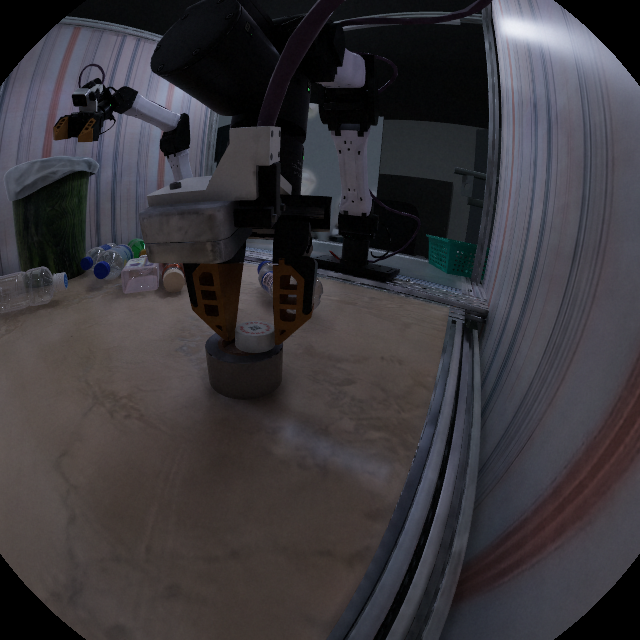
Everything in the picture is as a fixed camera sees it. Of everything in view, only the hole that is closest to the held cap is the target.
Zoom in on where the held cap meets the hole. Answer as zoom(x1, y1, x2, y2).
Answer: zoom(190, 260, 330, 400)
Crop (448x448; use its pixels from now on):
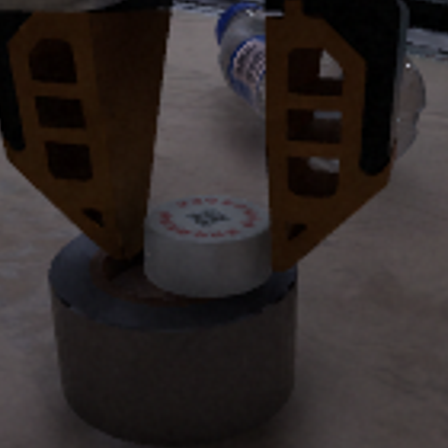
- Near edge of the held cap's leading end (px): [211, 297]
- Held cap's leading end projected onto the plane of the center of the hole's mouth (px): [208, 269]
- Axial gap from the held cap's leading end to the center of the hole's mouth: 1 mm
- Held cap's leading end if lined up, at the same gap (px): [172, 261]
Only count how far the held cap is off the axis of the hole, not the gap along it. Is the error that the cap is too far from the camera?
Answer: No
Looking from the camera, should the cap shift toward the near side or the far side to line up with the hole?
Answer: Far side
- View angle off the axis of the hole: 63°
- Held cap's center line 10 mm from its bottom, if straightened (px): [208, 229]
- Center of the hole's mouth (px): [172, 263]
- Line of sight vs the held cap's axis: 64°
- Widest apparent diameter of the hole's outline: 141 px
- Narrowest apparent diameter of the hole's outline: 66 px
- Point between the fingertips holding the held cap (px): [207, 261]
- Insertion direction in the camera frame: [-0.09, 0.92, 0.38]
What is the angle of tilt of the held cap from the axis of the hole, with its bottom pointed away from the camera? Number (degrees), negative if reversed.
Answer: -2
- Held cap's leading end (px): [208, 267]
